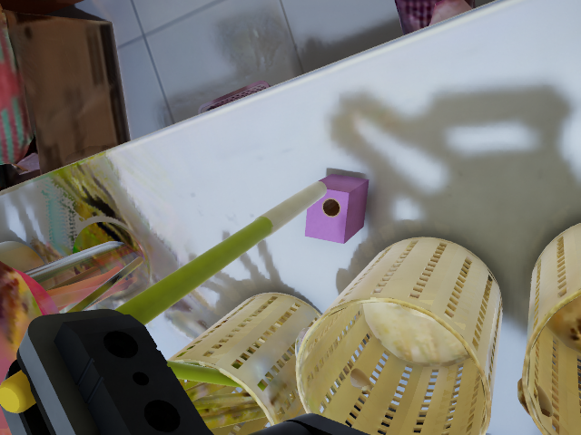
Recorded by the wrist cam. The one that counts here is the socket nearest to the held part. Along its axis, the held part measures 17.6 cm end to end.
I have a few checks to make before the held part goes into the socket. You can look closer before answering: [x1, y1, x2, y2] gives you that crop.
[270, 110, 420, 260]
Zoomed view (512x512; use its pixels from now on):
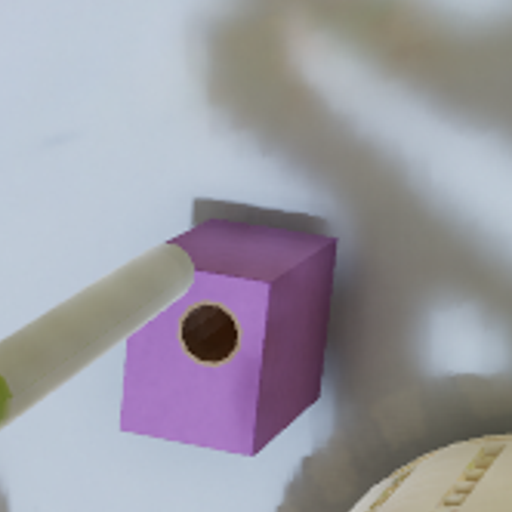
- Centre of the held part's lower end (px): (171, 268)
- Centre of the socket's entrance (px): (209, 333)
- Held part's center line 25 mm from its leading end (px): (104, 313)
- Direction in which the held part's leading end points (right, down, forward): [0.36, -0.26, 0.90]
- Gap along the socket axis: 46.7 mm
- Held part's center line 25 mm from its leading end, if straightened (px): (99, 308)
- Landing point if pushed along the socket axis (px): (277, 208)
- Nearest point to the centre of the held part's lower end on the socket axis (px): (96, 410)
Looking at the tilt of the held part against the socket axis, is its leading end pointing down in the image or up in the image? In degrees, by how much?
1.3° up
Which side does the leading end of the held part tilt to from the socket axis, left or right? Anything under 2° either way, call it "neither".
neither
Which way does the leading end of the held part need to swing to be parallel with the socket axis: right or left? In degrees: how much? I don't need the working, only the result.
1.6° right
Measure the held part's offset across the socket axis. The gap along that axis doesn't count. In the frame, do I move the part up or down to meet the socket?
down
